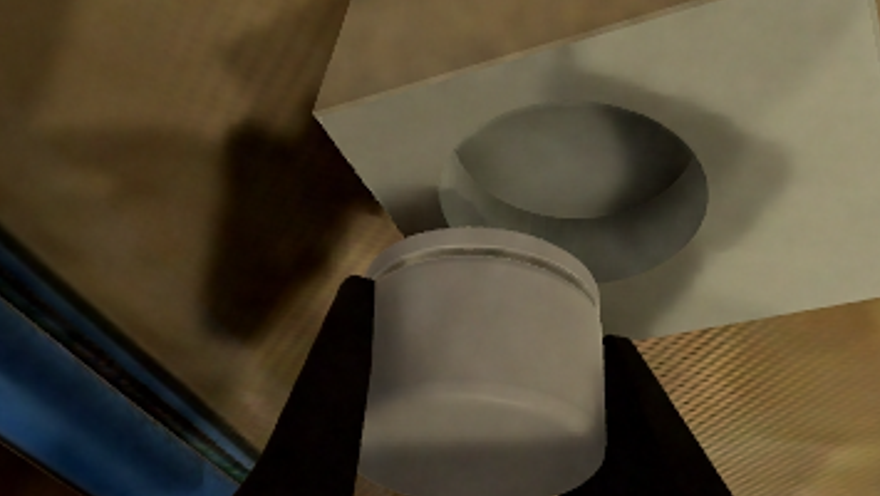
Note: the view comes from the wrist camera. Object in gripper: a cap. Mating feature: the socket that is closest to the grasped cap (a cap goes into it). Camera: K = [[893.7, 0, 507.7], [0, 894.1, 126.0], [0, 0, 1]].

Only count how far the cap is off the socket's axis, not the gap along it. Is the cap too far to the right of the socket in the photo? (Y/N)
N

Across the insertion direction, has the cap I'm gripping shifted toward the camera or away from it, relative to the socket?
It has shifted away from the camera.

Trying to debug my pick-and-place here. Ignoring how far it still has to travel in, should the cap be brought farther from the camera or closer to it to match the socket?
Closer

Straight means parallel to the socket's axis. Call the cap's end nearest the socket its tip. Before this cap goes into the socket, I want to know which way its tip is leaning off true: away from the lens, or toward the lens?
Toward the lens

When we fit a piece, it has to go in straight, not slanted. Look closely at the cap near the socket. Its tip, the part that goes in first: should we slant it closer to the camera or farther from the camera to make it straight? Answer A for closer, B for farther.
B
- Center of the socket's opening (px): (572, 202)
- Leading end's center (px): (480, 296)
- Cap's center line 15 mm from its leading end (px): (473, 405)
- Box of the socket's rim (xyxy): [440, 100, 708, 285]
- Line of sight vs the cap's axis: 58°
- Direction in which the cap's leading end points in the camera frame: [0.04, -0.73, 0.68]
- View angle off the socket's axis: 47°
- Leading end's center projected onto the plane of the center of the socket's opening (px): (487, 233)
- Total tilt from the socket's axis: 5°
